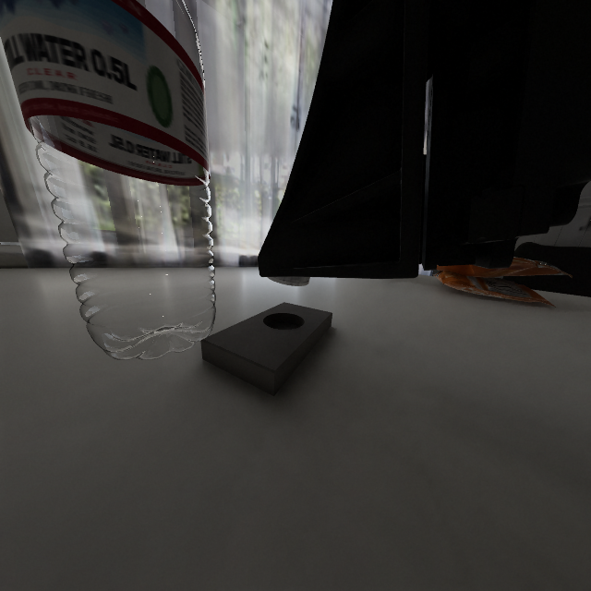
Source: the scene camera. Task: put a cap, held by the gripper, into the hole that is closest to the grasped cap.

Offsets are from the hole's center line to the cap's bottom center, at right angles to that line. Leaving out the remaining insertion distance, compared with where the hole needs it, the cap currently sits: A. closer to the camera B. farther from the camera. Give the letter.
A
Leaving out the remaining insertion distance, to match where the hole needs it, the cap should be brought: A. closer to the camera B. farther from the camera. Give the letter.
B
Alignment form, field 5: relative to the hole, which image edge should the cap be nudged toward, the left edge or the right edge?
Left edge
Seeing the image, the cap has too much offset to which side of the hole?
The right
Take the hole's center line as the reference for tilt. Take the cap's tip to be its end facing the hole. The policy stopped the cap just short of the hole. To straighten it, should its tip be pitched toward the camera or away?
Its tip should be pitched toward the camera.
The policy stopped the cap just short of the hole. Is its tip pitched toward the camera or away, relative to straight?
Its tip is pitched away from the camera.
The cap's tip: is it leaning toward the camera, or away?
away
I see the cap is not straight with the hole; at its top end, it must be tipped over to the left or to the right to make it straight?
It must be tipped to the left.
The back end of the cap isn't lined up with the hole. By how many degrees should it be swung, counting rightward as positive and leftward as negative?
-8°
